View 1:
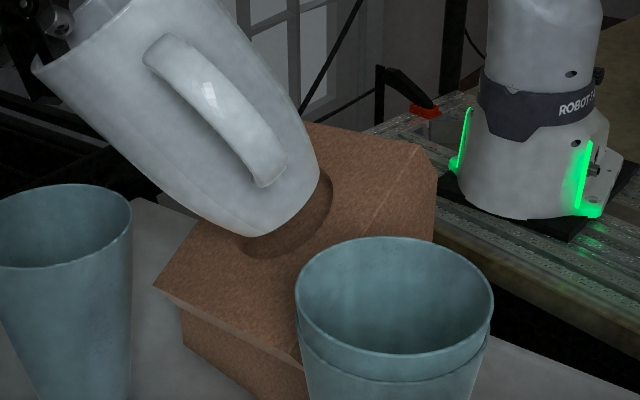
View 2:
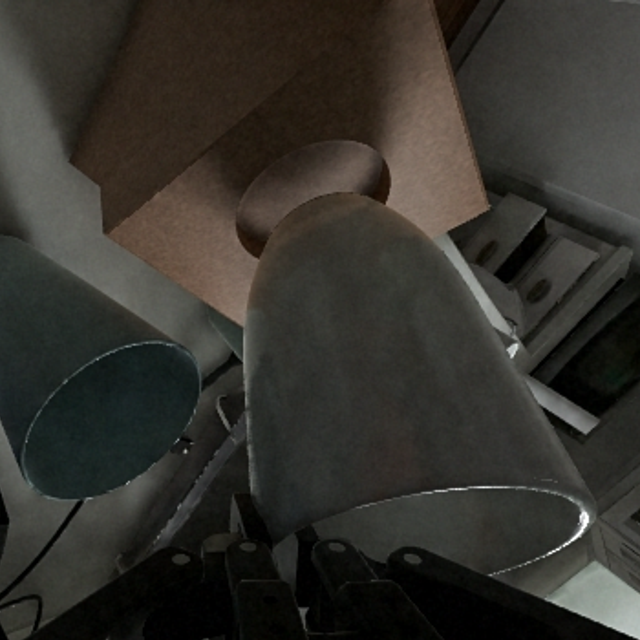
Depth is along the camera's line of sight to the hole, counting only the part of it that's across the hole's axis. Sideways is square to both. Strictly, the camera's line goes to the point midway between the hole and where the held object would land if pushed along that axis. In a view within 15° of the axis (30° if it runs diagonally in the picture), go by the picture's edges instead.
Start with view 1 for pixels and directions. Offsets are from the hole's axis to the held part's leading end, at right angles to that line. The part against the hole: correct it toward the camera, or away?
away

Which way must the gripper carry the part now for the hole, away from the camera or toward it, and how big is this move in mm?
Away from the camera, 10.6 mm.

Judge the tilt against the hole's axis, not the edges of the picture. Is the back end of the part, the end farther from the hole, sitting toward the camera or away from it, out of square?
Away from it

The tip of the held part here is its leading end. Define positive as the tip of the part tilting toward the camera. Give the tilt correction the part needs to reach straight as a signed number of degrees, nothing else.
-13

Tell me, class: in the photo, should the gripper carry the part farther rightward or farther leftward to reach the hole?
It should carry it farther leftward.
